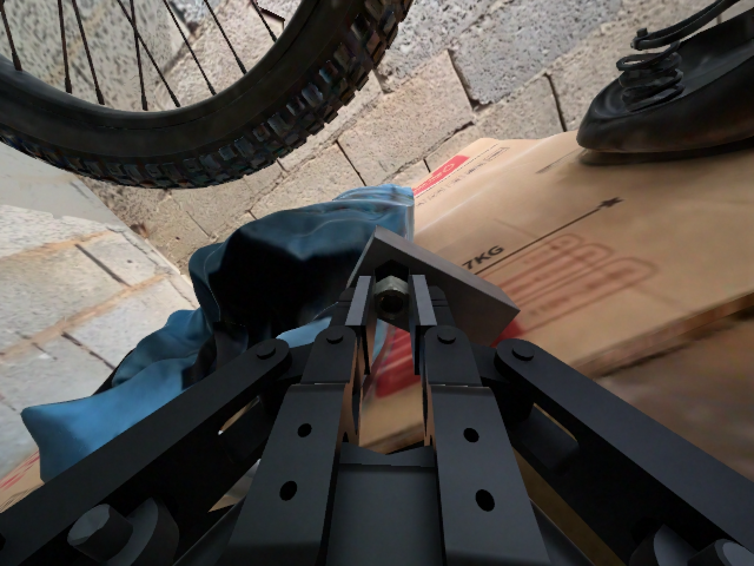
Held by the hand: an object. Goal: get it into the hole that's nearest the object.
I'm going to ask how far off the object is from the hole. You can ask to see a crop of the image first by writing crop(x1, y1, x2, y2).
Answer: crop(350, 210, 470, 330)
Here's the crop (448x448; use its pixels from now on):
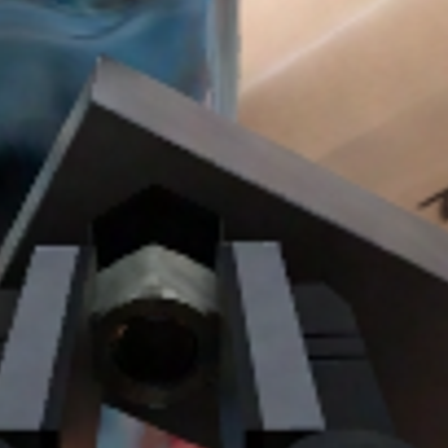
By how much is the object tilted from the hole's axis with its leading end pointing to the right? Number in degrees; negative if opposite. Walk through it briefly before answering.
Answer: Leading end at (155, 302)
10 mm back along its center line: (154, 347)
If it were straight, that would be at (156, 341)
The difference has a component of 1.4 px to the left
At about 8.88 px/mm, that's 1.4 / 8.88 = 0.2 mm
Its rear end leans asin(0.2 / 10) = 1° that way, so its leading end points to the right
=> 1
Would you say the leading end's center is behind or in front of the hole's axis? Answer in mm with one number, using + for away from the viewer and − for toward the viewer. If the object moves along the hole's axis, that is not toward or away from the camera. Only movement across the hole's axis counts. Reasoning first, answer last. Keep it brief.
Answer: Leading end at (155, 302), hole at (156, 255)
Gap along the axis ≈ 9.8 mm
Pushed straight in, it lands at (154, 269)
Its miss has a component of 13.4 px away from the viewer
Scale that way ≈ 6.97 px/mm
Offset = 13.4 / 6.97 = 1.9 mm
=> 1.9
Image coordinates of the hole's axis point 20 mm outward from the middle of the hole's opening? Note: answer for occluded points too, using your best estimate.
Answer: (158, 327)
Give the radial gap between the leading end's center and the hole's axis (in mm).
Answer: 2.0 mm
